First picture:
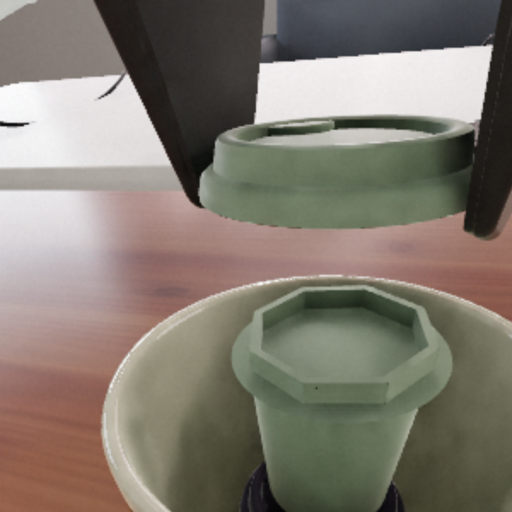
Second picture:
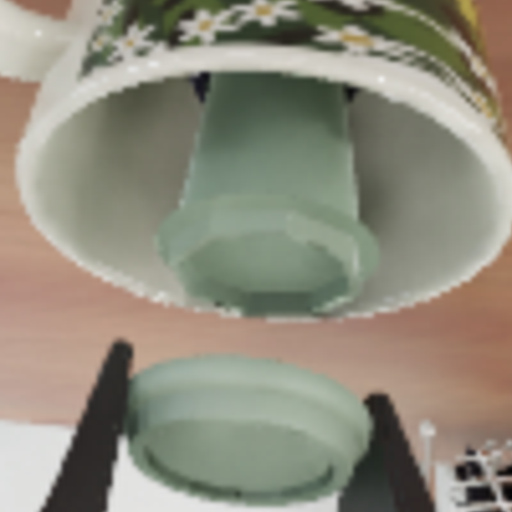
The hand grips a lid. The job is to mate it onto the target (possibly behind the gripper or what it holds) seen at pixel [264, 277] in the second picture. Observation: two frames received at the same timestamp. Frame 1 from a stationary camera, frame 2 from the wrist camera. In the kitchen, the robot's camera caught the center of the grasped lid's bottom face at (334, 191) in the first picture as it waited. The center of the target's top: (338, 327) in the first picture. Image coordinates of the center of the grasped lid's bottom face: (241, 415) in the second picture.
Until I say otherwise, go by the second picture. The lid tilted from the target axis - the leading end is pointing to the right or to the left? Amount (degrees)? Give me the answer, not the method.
0°
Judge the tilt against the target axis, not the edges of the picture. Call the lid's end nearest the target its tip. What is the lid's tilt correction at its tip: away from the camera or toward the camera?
The tip needs 6° toward the camera.
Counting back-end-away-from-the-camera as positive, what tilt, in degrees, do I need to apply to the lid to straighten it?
6 degrees
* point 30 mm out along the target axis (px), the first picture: (355, 116)
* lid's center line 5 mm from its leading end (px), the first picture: (337, 148)
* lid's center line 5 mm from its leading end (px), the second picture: (239, 450)
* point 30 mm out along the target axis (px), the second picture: (251, 478)
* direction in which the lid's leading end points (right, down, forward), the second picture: [0.11, -0.73, 0.68]
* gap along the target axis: 21.5 mm
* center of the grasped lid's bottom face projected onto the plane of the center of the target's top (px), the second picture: (251, 278)
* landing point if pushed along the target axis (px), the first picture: (325, 328)
